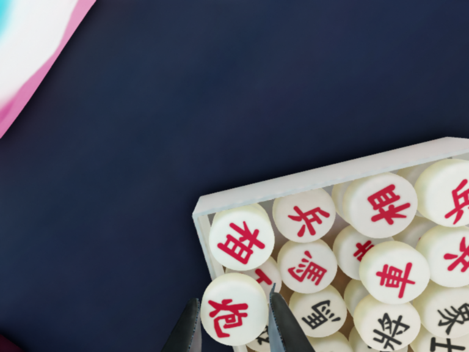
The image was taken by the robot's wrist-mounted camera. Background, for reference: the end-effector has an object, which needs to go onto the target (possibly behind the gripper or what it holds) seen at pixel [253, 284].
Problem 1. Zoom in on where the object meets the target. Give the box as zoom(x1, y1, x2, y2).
zoom(160, 192, 320, 352)
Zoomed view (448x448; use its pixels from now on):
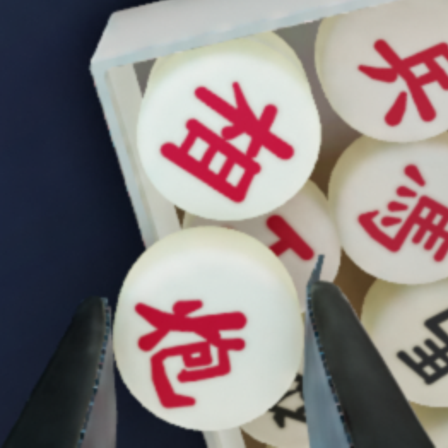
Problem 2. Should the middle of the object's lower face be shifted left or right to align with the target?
right
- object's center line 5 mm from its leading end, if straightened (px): (208, 332)
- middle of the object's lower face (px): (208, 306)
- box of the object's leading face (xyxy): [119, 221, 296, 390]
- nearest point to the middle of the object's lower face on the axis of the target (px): (266, 305)
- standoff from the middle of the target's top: 10 mm
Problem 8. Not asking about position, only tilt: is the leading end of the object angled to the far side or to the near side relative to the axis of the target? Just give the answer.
far side
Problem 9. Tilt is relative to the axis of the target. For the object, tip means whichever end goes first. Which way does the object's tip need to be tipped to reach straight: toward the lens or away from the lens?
Toward the lens, by 8°.
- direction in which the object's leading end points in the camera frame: [0.00, -0.09, 1.00]
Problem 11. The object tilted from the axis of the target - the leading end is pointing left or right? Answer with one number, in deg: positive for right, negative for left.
-1
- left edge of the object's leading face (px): (119, 311)
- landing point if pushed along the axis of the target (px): (208, 261)
